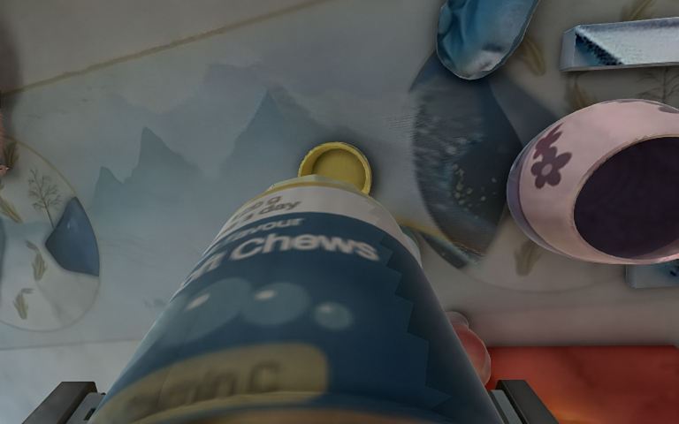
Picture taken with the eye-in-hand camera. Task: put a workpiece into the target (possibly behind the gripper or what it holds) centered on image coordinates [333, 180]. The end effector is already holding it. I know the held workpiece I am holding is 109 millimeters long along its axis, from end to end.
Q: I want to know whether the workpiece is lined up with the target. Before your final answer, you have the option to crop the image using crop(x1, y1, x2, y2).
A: crop(80, 44, 460, 424)
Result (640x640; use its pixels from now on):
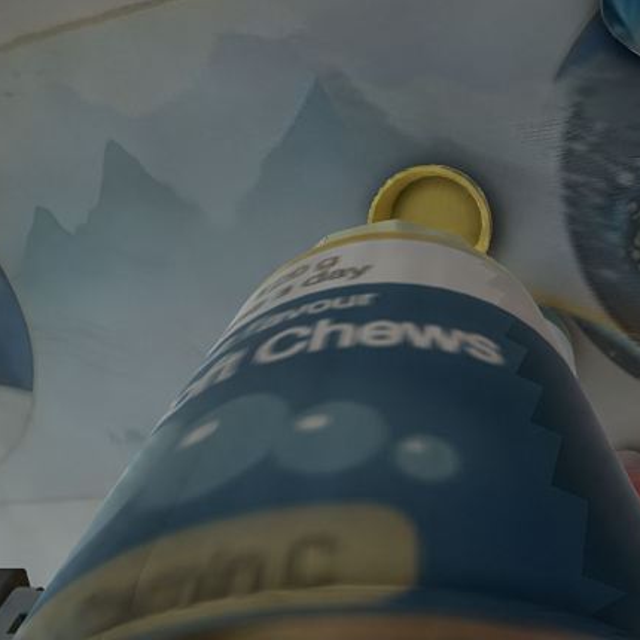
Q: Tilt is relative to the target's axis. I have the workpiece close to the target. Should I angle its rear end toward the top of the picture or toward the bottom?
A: Top
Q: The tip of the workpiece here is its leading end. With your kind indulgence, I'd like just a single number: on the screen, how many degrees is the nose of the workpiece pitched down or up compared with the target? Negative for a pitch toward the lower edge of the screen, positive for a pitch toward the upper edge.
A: +6°
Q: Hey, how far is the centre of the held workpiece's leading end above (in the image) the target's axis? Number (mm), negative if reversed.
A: +3.1
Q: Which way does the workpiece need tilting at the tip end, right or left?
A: Right
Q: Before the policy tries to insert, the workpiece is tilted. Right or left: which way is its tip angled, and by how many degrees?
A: Left, 13 degrees
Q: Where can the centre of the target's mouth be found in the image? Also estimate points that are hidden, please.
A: (427, 229)
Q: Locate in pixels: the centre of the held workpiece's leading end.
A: (393, 336)
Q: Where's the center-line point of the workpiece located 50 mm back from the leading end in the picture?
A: (387, 502)
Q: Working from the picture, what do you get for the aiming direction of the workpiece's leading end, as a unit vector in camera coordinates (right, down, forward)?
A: [-0.06, -0.37, 0.93]
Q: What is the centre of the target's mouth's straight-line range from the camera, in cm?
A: 27.4 cm
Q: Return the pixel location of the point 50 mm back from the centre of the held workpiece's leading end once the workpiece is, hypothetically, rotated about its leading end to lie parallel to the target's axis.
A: (303, 465)
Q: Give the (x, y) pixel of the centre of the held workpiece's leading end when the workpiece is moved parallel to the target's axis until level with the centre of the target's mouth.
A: (472, 224)
